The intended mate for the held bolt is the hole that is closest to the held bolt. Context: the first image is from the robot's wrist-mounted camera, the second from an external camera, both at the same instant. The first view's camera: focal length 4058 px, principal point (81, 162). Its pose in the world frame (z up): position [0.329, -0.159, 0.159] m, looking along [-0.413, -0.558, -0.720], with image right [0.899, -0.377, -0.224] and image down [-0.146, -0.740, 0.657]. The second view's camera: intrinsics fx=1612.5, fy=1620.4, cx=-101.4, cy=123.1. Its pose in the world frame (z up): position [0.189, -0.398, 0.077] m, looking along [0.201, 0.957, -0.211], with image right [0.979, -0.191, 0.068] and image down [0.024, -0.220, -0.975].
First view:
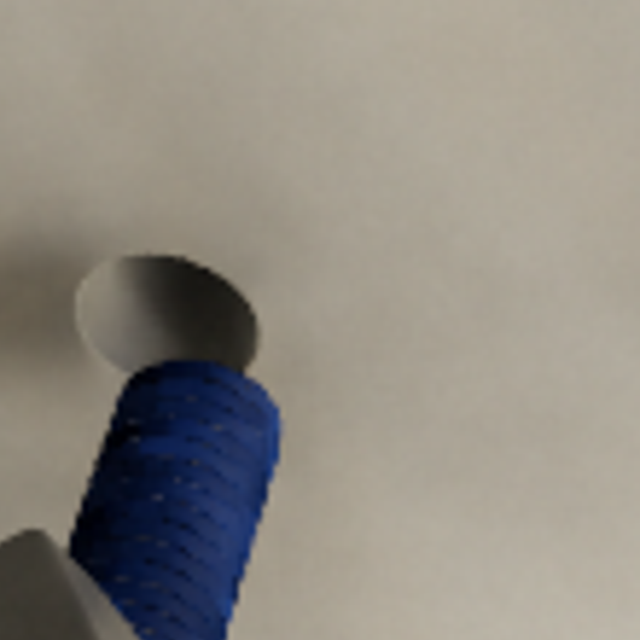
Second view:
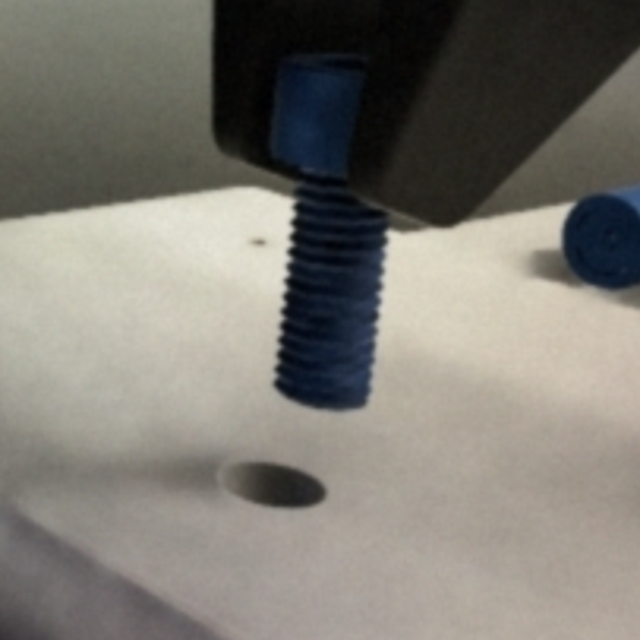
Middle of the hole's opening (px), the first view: (166, 324)
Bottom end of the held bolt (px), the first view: (200, 419)
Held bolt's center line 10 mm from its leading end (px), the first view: (152, 571)
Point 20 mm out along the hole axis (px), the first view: (74, 625)
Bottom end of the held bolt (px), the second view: (320, 394)
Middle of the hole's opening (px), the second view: (271, 483)
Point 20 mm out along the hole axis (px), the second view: (299, 259)
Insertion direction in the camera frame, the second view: [-0.07, 0.98, 0.21]
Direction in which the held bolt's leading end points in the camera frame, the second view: [-0.05, 0.98, 0.19]
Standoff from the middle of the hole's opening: 7.8 mm
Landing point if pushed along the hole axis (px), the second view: (309, 479)
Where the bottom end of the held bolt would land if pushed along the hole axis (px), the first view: (233, 307)

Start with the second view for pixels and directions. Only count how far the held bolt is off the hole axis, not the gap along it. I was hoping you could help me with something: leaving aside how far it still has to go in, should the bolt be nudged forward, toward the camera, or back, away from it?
forward

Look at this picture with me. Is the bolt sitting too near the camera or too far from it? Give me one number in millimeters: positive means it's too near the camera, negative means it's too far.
-2.2 mm

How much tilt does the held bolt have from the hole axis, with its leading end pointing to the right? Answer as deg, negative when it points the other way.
+1

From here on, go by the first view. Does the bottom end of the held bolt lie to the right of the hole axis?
Yes

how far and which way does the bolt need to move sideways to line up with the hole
2.9 mm left
